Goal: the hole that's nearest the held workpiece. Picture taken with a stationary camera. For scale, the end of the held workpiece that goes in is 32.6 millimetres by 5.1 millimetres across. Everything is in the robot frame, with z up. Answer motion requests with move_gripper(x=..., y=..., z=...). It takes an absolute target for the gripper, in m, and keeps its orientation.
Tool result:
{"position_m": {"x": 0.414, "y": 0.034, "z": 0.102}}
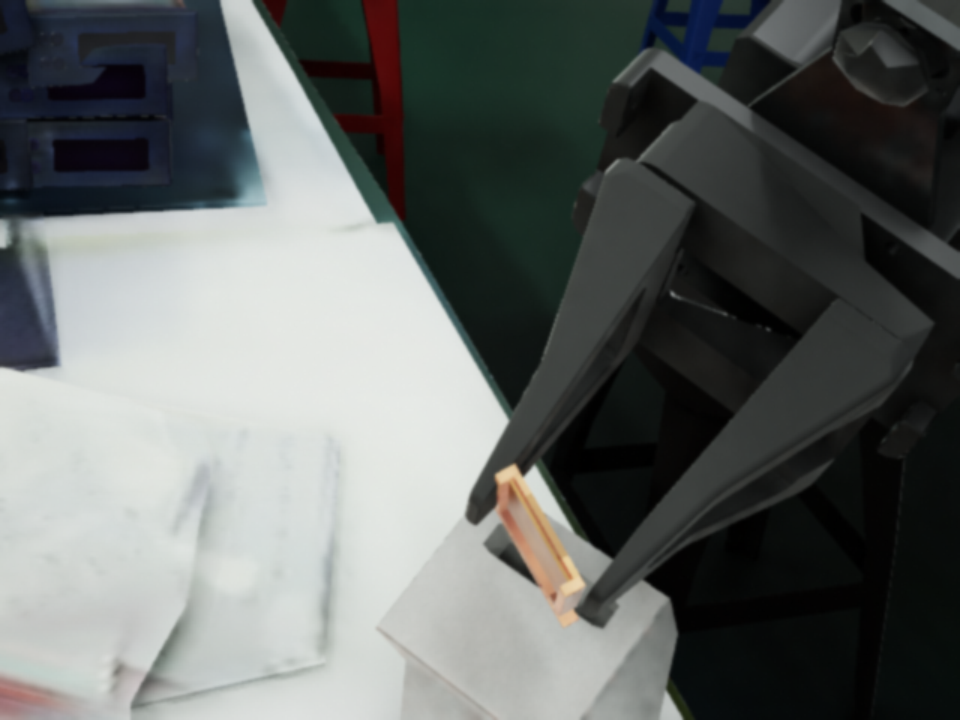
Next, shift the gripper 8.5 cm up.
move_gripper(x=0.414, y=0.034, z=0.187)
